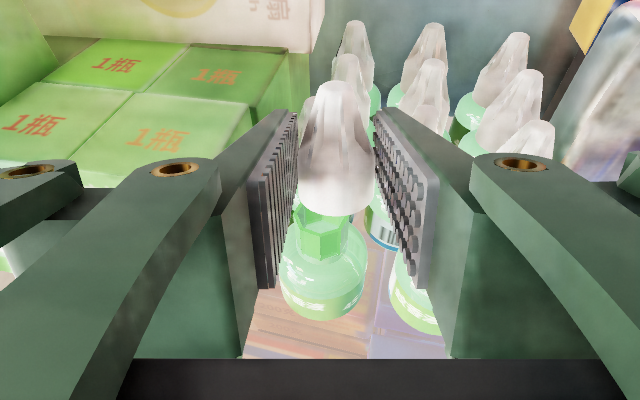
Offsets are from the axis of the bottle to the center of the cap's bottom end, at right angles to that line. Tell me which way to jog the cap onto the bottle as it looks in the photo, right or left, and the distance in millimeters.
Left, 5.4 millimeters
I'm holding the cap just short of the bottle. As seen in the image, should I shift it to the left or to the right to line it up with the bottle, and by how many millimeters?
To the left, 5.4 mm
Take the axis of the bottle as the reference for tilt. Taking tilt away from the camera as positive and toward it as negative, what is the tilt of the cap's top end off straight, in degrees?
+8.5°
